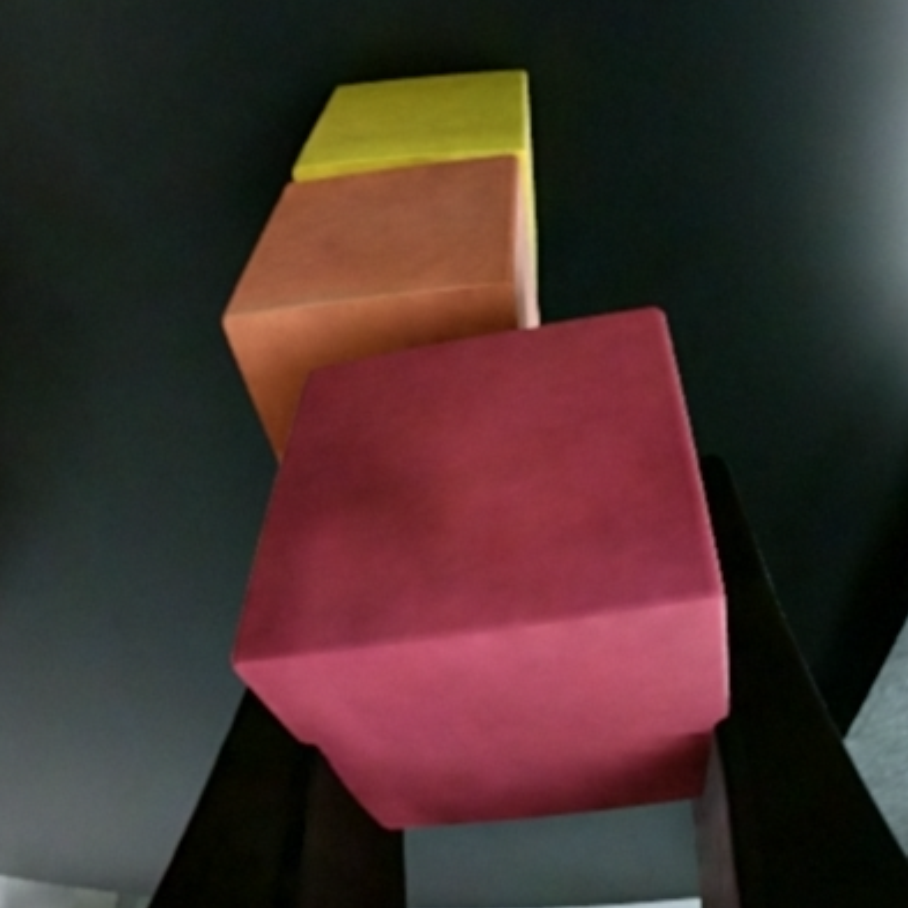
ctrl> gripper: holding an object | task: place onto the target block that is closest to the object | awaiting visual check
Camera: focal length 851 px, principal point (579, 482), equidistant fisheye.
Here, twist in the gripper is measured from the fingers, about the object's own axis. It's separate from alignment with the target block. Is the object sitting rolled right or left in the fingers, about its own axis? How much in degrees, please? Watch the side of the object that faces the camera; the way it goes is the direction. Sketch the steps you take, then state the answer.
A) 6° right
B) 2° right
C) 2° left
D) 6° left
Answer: Across its leading end, its midline runs from (360, 481) to (678, 432)
Square in the fingers, that would run from (355, 469) to (678, 444)
So it's rolled about 6° left
=> D

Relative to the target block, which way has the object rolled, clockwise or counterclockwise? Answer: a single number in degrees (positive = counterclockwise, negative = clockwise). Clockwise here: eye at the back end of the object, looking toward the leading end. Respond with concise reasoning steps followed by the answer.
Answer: Across its leading end, its midline runs from (360, 481) to (678, 432)
Matched to the target block, that would run from (356, 470) to (678, 444)
So it's rolled about 6° counterclockwise
=> 6

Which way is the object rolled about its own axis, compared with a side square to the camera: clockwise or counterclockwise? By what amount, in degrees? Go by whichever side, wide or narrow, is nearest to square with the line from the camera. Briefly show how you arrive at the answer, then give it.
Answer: Across its leading end, its midline runs from (360, 481) to (678, 432)
Square to the camera, that would run from (352, 455) to (677, 459)
So it's rolled about 13° counterclockwise
=> 13° counterclockwise

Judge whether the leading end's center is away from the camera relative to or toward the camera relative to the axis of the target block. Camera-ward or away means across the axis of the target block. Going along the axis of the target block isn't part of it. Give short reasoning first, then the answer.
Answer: Leading end at (514, 457), target block at (391, 416)
Gap along the axis ≈ 11.1 mm
Pushed straight on, it lands at (514, 391)
Its miss has a component of 34.9 px toward the camera
Scale that way ≈ 6.17 px/mm
Offset = 34.9 / 6.17 = 5.7 mm
=> Toward

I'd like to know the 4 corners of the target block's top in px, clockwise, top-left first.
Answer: (215, 318), (515, 281), (546, 501), (301, 520)

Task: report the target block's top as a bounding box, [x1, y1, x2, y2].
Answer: [215, 281, 546, 520]

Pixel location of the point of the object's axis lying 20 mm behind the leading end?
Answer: (513, 605)

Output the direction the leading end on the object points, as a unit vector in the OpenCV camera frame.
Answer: [-0.05, -0.72, 0.69]

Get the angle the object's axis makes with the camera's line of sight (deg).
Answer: 45

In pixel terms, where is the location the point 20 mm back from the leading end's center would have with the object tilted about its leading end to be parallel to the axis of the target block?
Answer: (515, 606)
